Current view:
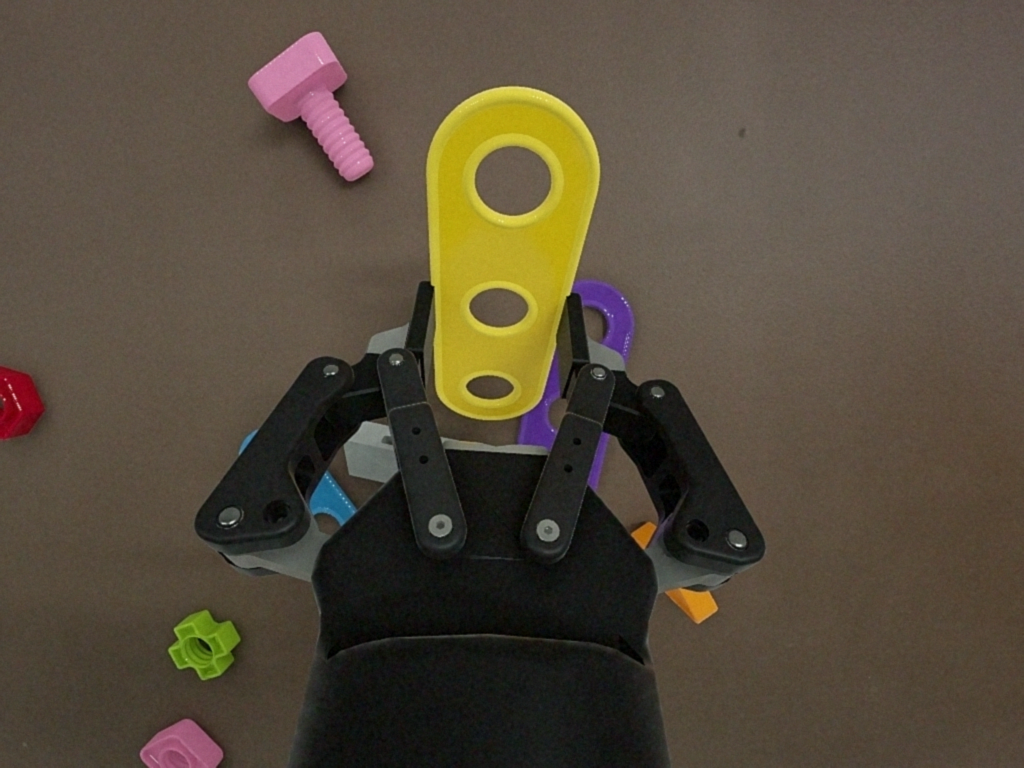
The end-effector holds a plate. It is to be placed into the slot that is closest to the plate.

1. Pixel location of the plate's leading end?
(486, 417)
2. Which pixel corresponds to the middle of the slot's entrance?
(427, 448)
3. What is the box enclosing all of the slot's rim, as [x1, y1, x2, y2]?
[379, 435, 474, 462]
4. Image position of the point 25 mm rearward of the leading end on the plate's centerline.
(489, 389)
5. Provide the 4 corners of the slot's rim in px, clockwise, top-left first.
(384, 435), (474, 454), (471, 462), (379, 442)
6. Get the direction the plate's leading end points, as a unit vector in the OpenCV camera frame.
[-0.10, 0.60, 0.79]
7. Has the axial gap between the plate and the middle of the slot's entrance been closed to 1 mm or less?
no
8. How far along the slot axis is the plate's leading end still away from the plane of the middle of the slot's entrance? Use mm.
28.1 mm
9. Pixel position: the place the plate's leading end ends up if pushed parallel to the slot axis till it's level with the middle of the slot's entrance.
(483, 453)
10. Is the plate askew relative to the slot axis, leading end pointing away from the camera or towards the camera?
away
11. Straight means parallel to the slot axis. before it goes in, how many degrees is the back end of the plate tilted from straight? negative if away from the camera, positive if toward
+13°
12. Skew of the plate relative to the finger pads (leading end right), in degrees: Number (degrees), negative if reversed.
0
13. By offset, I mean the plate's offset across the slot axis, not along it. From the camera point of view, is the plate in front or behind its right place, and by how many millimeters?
In front, 3.1 mm
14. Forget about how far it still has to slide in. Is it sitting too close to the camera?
Yes
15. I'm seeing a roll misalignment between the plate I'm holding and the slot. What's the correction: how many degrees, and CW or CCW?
12° CW
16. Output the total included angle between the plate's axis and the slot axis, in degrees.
13
